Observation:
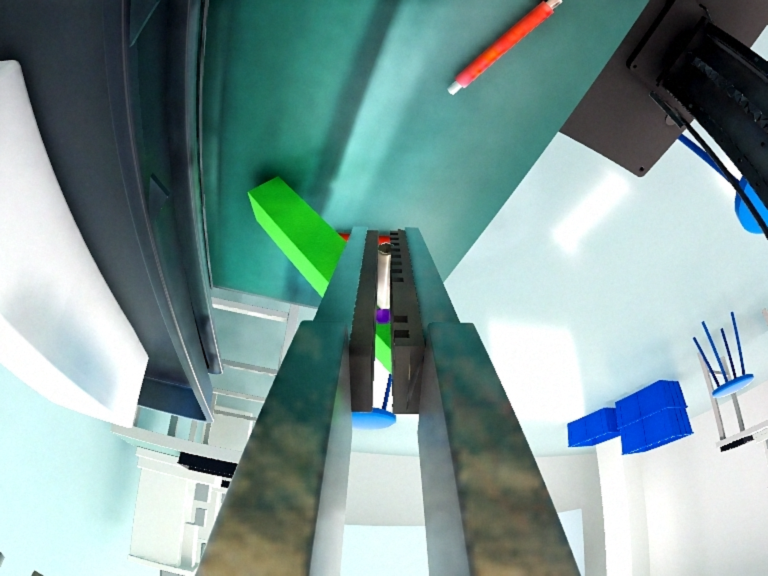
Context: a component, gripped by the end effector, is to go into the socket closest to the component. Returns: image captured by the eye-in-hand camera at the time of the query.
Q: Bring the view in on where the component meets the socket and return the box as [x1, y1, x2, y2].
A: [310, 270, 470, 430]
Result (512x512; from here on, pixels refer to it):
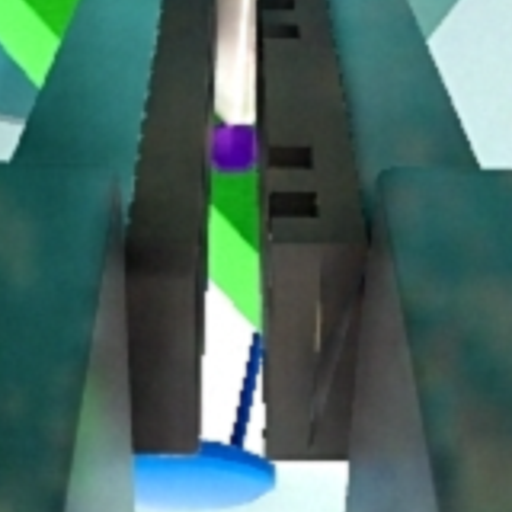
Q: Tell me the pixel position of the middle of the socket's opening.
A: [232, 146]
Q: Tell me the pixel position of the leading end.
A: [239, 106]
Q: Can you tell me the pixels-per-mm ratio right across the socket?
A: 10.5
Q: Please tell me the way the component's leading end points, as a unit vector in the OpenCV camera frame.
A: [-0.01, 0.61, 0.79]
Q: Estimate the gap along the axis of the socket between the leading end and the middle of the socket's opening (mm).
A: 14.5
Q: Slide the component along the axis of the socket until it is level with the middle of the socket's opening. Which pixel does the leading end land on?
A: [236, 189]
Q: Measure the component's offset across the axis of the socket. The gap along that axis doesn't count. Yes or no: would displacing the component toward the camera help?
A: No
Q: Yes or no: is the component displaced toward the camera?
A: Yes
